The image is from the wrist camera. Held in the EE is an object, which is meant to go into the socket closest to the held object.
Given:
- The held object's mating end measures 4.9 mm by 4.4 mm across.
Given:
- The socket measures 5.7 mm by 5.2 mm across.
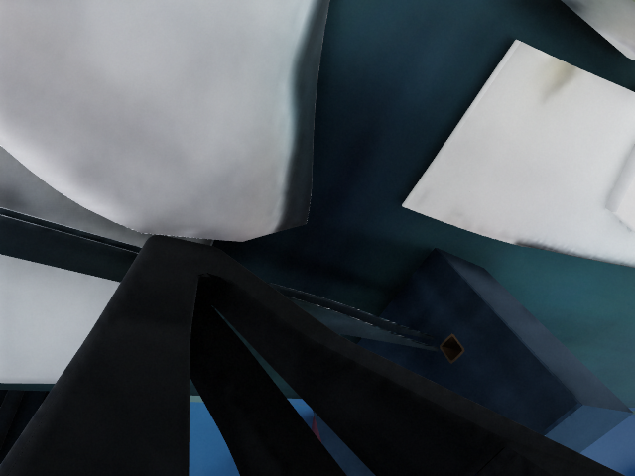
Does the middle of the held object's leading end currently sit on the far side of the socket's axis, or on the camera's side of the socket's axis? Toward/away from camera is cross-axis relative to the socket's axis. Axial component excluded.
Far side

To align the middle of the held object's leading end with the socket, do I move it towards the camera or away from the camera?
Towards

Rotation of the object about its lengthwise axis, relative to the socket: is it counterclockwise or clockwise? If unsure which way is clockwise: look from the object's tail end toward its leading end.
Clockwise

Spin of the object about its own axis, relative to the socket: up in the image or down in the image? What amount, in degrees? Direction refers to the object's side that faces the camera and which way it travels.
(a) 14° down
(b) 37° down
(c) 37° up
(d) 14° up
a

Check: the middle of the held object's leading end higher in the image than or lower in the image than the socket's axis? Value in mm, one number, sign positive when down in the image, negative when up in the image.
-0.2

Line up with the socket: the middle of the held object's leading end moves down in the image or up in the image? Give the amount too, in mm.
Down, 0.2 mm

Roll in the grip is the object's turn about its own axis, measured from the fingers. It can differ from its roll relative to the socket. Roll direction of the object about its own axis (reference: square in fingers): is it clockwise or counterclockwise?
Clockwise

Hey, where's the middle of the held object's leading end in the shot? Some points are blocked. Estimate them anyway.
[435, 343]

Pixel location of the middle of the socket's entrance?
[451, 348]

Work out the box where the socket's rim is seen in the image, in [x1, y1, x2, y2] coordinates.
[441, 335, 462, 362]

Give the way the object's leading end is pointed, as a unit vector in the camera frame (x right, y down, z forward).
[0.82, 0.31, 0.48]

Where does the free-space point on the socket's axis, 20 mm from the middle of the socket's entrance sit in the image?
[403, 337]

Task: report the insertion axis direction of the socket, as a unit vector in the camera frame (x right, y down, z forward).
[0.82, 0.30, 0.49]

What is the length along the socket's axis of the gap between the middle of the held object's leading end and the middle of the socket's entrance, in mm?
2.1 mm

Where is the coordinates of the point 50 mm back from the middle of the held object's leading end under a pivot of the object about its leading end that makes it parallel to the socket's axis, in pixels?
[295, 310]

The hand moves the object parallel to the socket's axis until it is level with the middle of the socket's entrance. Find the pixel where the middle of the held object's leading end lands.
[439, 344]
